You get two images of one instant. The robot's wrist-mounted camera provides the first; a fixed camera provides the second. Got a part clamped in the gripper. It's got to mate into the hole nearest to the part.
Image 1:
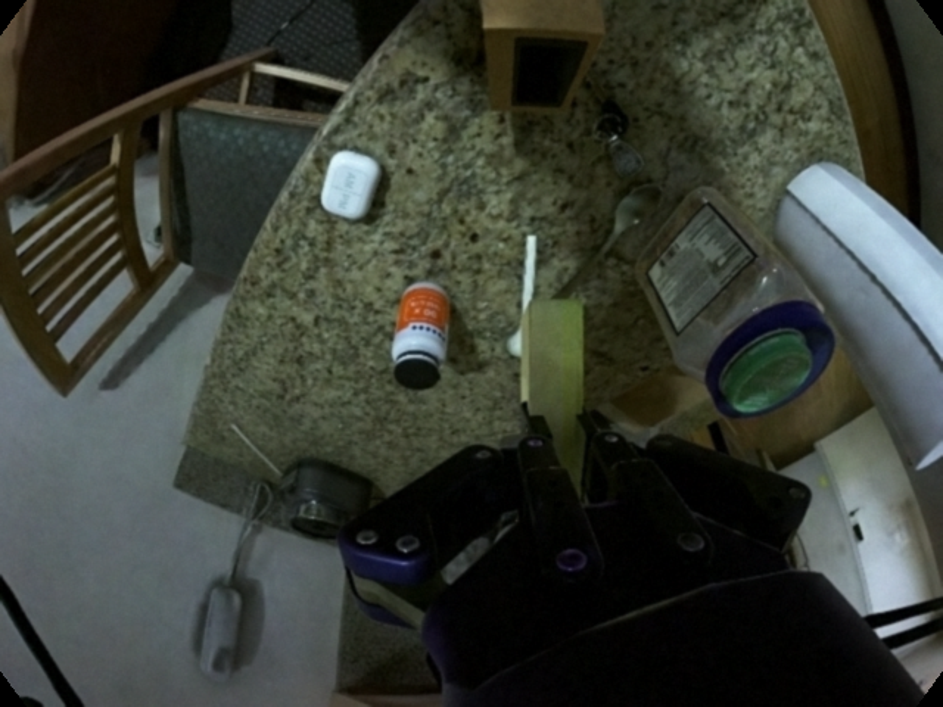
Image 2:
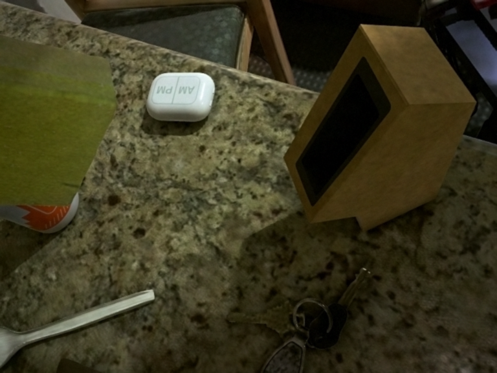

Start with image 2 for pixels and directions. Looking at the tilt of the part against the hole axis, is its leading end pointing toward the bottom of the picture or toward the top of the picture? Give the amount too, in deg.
9 deg down
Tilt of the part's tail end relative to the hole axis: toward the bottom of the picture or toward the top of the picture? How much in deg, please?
9 deg up
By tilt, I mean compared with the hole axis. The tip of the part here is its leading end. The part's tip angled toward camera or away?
away
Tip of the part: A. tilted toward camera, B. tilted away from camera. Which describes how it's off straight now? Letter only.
B
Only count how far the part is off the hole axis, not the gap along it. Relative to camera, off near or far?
Near
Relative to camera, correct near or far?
Far
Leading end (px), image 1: (547, 308)
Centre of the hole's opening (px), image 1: (543, 78)
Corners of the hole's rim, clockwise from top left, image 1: (521, 45), (580, 48), (558, 103), (515, 102)
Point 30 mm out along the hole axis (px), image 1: (546, 130)
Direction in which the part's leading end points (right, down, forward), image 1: [-0.01, -1.00, 0.02]
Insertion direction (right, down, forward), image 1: [-0.02, -0.97, -0.26]
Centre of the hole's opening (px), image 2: (334, 141)
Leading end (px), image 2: (90, 141)
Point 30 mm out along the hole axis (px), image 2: (283, 144)
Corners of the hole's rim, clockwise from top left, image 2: (357, 72), (381, 114), (316, 197), (300, 161)
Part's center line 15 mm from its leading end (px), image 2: (49, 137)
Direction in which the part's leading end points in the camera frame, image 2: [0.80, 0.04, 0.59]
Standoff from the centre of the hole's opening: 118.7 mm
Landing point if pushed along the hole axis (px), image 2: (341, 127)
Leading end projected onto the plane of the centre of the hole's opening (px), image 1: (542, 70)
